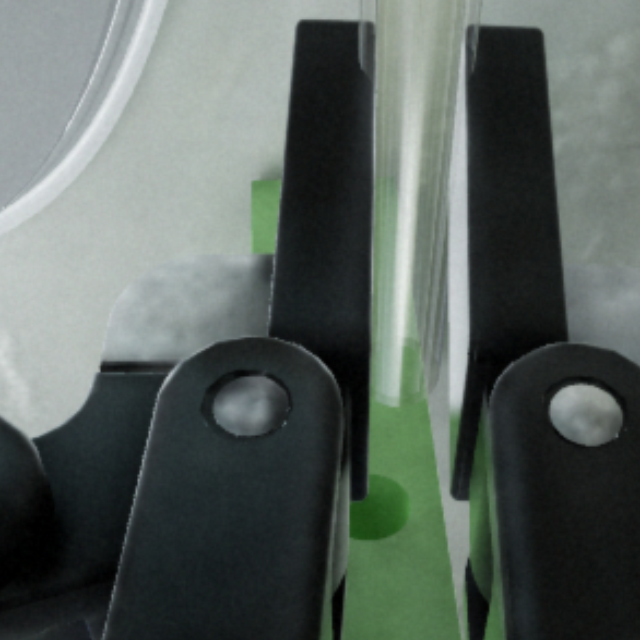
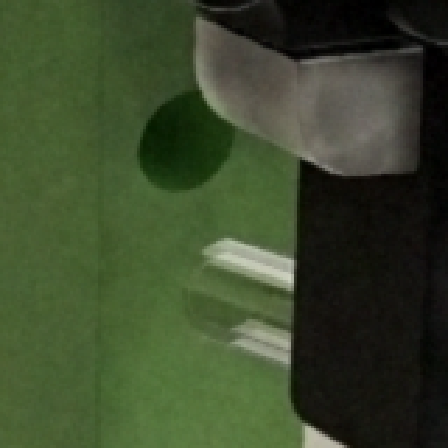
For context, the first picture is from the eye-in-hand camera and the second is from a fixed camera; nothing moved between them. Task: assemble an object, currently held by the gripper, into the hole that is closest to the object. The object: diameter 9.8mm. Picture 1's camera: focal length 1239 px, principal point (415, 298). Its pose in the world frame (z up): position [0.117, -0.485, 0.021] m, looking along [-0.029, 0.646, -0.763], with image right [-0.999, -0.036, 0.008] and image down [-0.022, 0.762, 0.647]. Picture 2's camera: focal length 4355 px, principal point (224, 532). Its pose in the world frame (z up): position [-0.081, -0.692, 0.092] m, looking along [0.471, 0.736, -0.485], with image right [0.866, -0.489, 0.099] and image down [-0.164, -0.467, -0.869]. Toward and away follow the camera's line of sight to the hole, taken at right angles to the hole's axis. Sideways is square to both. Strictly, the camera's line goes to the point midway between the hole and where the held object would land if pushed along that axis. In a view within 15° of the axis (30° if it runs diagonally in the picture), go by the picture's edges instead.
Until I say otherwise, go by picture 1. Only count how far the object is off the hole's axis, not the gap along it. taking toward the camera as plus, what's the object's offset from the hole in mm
-8 mm
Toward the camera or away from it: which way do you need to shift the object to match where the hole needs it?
Toward
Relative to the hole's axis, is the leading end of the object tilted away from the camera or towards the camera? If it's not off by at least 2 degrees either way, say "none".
Away
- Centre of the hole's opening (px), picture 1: (368, 506)
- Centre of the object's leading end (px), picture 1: (398, 371)
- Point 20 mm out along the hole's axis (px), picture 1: (370, 389)
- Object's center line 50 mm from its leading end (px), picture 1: (416, 73)
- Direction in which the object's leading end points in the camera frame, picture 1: [-0.04, 0.56, 0.83]
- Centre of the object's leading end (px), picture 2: (227, 290)
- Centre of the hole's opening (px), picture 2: (186, 141)
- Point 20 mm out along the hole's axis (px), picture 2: (292, 229)
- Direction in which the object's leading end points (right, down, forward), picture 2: [-0.49, -0.22, 0.84]
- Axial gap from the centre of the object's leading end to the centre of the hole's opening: 15 mm
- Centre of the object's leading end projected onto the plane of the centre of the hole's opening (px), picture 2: (149, 222)
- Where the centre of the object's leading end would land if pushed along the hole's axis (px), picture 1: (394, 458)
